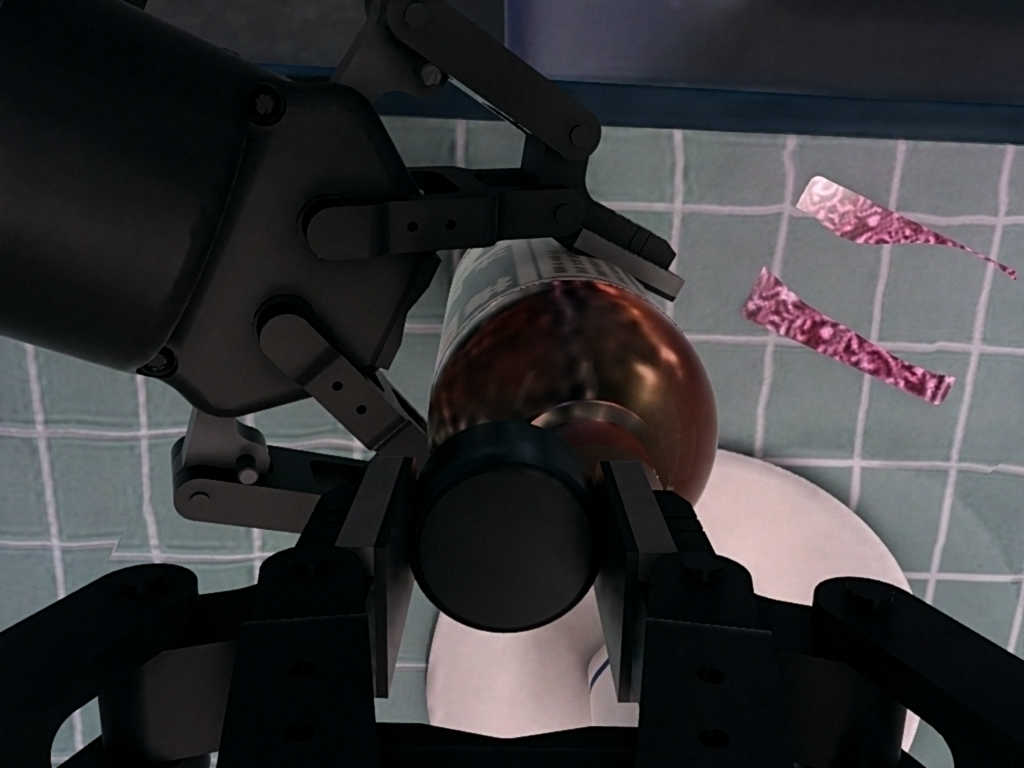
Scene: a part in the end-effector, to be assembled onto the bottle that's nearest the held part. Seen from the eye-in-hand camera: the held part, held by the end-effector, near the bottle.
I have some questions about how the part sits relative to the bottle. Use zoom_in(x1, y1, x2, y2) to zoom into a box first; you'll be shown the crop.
zoom_in(170, 220, 660, 710)
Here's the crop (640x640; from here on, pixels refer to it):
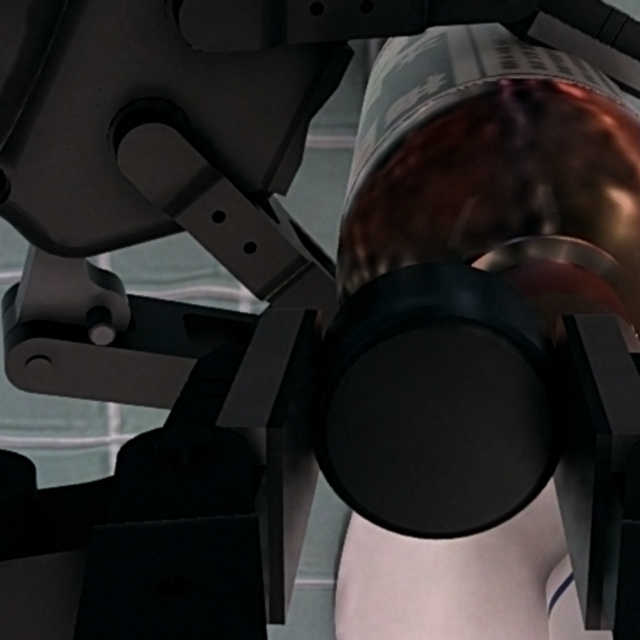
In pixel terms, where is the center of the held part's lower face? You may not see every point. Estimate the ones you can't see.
(437, 373)
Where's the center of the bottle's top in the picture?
(554, 381)
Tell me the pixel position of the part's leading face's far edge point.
(456, 478)
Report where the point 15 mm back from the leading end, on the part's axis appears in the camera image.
(438, 426)
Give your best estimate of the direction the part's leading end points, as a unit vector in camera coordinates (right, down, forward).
[-0.01, -0.30, 0.96]
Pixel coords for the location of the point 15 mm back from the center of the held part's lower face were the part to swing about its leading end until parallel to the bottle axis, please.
(440, 424)
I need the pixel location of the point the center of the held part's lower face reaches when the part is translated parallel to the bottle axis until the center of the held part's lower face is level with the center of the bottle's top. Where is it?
(436, 360)
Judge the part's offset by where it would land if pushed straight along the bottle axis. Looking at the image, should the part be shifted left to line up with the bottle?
No
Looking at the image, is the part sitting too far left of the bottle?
Yes
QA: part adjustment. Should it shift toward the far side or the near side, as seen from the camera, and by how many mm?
Far side, 6 mm
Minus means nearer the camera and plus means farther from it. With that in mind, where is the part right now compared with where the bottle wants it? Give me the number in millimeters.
-6 mm
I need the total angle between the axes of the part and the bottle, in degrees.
1°
